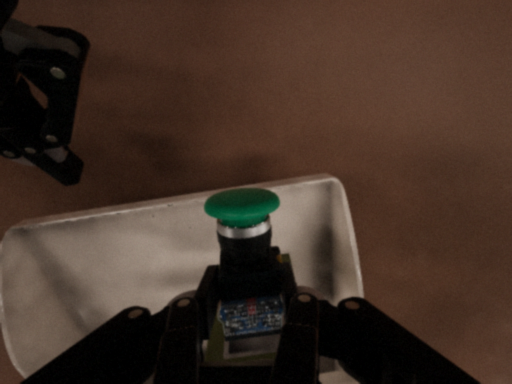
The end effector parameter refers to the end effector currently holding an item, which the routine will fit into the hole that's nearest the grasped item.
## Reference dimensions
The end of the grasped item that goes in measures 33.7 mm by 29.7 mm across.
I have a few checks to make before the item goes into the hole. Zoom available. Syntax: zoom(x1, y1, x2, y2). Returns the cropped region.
zoom(110, 94, 400, 384)
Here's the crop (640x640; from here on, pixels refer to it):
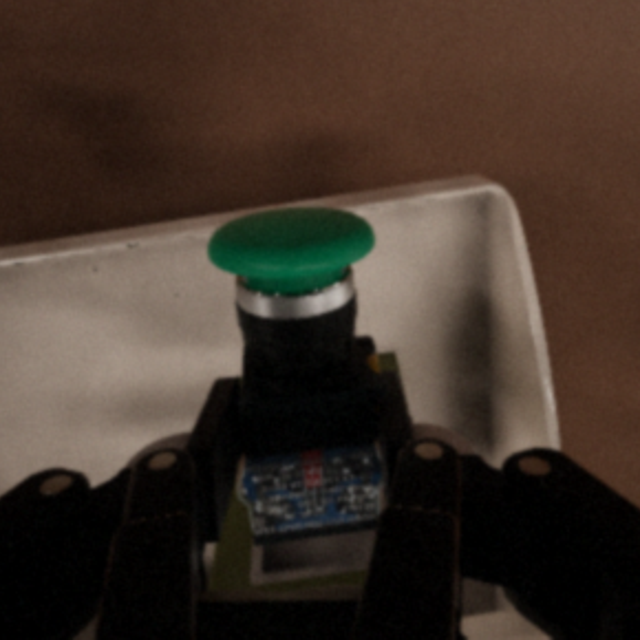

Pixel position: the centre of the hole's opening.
(321, 515)

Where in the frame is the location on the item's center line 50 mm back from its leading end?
(299, 331)

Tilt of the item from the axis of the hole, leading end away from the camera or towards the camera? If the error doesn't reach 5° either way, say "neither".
Towards

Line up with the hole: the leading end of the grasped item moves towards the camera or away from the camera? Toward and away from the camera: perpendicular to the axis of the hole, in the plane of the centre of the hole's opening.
Away

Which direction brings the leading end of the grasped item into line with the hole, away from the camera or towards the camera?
Away

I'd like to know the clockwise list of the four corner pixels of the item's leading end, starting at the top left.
(254, 467), (361, 453), (380, 529), (254, 547)

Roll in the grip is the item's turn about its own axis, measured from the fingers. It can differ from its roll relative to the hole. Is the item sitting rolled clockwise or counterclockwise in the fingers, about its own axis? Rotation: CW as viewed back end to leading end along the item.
Counterclockwise

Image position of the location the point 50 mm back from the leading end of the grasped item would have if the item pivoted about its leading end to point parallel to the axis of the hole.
(278, 352)

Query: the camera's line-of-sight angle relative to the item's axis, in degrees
49°

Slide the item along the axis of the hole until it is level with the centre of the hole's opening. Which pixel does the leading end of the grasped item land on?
(323, 541)

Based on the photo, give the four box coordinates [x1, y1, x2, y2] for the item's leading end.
[254, 453, 380, 547]

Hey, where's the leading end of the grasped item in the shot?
(312, 496)

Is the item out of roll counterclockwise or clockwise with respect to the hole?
Counterclockwise

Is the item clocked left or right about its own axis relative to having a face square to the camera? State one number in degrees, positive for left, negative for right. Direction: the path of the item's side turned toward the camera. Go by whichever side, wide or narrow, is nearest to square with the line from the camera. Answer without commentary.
-2

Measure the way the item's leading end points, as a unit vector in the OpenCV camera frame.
[0.07, 0.96, 0.27]

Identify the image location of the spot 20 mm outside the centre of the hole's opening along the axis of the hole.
(310, 468)

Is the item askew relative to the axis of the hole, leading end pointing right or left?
Left

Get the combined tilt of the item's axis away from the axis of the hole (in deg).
11°
